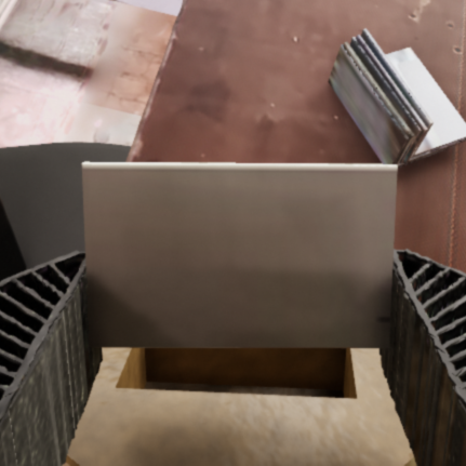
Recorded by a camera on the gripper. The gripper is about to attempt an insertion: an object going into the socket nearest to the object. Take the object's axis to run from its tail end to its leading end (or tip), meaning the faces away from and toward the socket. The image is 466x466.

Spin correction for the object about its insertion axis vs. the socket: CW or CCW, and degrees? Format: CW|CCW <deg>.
CW 4
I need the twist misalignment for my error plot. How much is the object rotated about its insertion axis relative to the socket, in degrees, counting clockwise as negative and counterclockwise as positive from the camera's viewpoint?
4°
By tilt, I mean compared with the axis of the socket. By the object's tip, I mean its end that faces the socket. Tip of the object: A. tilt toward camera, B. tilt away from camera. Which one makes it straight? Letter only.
B
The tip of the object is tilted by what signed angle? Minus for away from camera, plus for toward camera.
+11°
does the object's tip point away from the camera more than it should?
no
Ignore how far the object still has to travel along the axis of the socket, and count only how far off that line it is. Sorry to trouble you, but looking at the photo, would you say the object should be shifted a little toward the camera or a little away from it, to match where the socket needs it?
away
